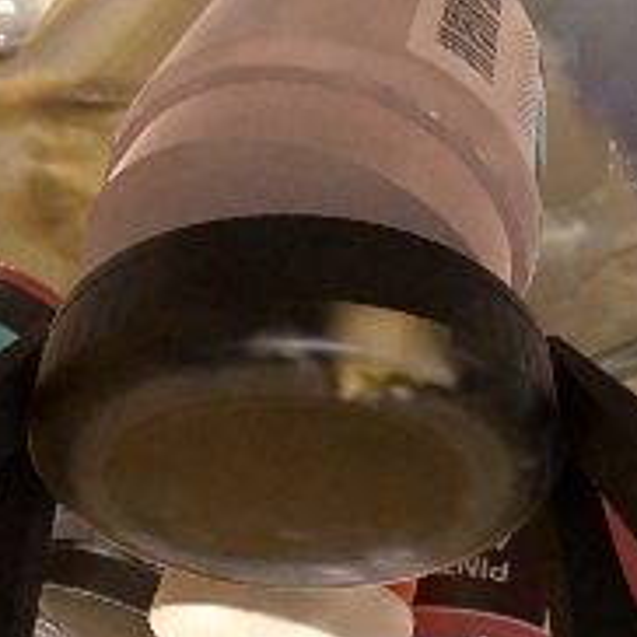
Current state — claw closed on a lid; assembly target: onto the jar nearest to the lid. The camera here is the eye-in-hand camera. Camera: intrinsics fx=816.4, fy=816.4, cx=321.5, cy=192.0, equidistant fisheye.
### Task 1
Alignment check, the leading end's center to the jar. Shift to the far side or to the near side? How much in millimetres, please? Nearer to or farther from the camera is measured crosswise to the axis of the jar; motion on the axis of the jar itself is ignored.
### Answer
4.6 mm to the near side

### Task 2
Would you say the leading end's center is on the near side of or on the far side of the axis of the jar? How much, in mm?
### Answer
4.6 mm to the far side

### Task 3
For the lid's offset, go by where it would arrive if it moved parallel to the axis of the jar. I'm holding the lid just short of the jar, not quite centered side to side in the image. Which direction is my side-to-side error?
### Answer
Rightward.

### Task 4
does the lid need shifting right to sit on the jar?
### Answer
no

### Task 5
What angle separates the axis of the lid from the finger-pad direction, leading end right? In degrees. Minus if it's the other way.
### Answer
1

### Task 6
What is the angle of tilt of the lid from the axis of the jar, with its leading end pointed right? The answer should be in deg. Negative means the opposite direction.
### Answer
-13

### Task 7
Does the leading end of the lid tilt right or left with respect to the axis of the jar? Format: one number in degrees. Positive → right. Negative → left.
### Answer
-13

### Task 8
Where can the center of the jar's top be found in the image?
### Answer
[281, 321]

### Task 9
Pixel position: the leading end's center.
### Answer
[296, 402]

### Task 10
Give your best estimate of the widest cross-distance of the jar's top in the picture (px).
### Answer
438

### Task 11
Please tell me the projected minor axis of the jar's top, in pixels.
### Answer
288

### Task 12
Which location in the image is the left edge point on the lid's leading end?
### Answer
[46, 357]

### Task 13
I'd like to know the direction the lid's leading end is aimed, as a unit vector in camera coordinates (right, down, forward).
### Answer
[0.01, -0.65, 0.76]

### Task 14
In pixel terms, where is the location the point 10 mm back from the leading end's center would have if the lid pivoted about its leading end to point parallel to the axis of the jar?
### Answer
[276, 462]

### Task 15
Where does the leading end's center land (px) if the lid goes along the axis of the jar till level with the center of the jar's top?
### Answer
[312, 354]
